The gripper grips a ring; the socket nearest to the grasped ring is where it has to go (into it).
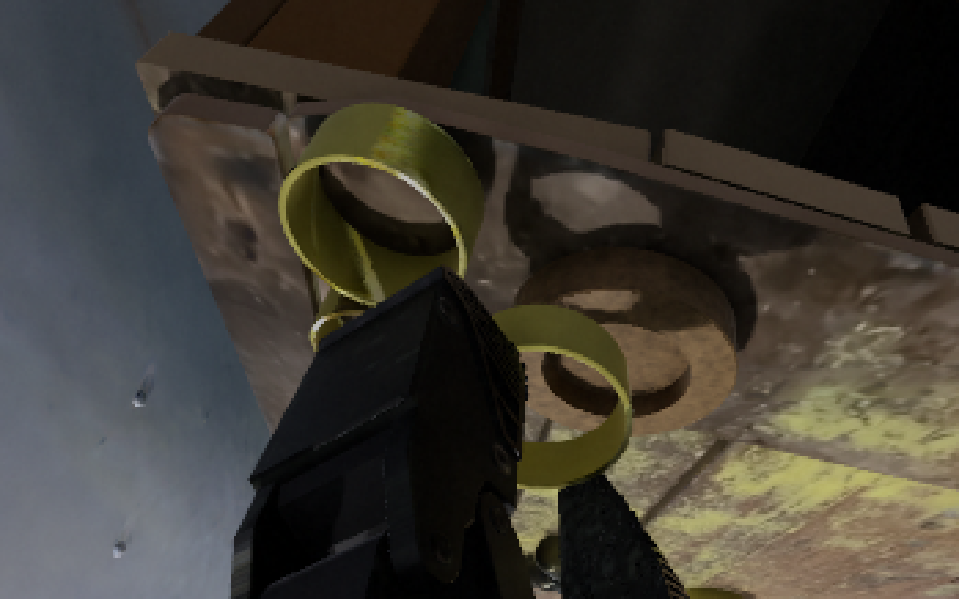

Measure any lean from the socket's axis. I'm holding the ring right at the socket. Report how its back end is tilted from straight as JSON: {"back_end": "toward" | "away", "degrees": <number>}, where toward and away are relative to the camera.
{"back_end": "toward", "degrees": 17}

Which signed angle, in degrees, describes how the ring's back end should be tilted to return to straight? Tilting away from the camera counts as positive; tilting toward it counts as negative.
+17°

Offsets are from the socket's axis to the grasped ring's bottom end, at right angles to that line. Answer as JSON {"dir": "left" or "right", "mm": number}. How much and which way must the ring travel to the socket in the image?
{"dir": "right", "mm": 22.9}

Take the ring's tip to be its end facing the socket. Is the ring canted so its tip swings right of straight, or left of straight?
Left

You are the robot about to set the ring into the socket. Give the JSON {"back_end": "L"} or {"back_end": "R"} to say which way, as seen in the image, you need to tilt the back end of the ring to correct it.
{"back_end": "L"}

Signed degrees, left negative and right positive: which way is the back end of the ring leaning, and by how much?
+4°

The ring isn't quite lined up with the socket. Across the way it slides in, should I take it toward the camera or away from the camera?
away

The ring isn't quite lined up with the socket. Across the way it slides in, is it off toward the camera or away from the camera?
toward
